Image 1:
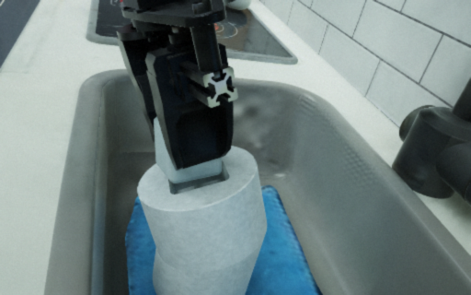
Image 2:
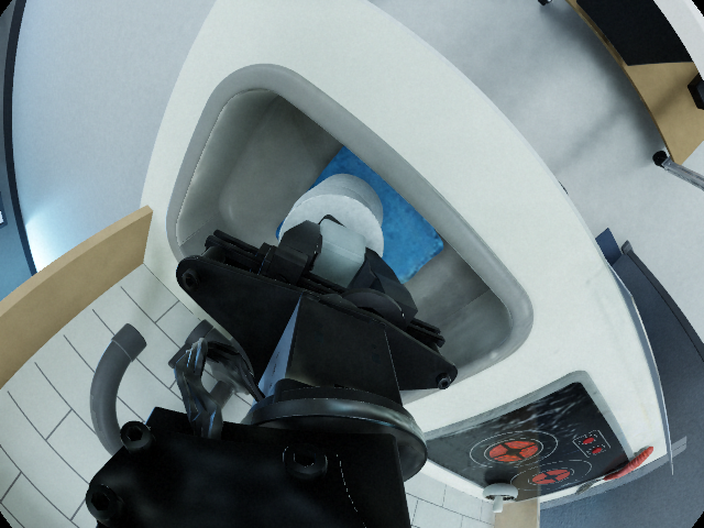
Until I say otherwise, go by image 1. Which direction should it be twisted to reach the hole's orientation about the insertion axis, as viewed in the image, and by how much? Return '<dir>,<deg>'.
clockwise,15
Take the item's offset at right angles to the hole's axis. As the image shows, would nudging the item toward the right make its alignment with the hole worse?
No
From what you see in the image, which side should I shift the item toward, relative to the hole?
The right
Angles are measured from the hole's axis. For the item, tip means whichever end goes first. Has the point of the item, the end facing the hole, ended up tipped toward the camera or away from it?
Toward the camera
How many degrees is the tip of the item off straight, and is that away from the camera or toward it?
2°, toward the camera
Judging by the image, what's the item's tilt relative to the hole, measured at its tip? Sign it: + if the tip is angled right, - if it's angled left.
-12°
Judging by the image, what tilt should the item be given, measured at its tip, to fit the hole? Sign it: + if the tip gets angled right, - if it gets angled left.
12°
